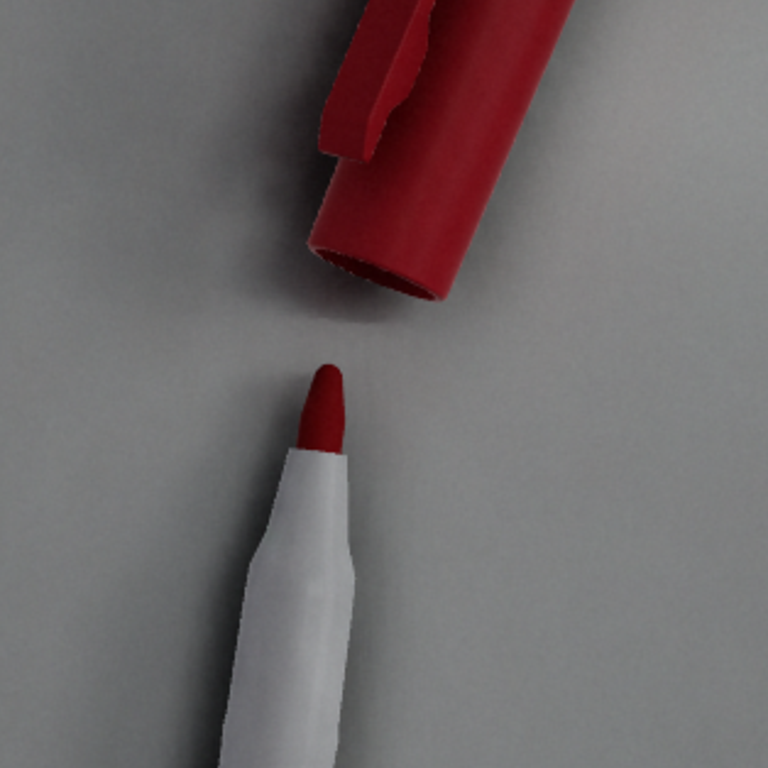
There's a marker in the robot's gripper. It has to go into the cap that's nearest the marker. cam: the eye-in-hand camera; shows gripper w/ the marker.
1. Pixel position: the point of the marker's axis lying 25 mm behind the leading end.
(285, 699)
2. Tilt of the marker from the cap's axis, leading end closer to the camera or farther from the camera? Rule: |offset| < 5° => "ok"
ok
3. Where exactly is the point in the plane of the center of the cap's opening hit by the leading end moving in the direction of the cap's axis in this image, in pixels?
(366, 275)
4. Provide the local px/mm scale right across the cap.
13.9
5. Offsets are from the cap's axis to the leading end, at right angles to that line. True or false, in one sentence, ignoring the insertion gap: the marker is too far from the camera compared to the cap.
True, it is too far from the camera.
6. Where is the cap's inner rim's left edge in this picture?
(314, 249)
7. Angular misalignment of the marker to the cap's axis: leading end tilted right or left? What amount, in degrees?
left, 14°
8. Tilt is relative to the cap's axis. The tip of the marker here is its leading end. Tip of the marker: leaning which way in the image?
Left
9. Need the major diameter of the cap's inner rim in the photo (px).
130 px
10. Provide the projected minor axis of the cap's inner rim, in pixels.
15 px
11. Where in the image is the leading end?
(330, 363)
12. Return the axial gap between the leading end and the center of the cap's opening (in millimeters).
6.9 mm
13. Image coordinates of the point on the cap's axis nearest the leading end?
(339, 363)
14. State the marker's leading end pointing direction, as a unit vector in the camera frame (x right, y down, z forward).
[0.13, -0.99, 0.00]
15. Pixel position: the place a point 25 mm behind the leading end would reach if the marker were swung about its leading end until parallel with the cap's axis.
(203, 676)
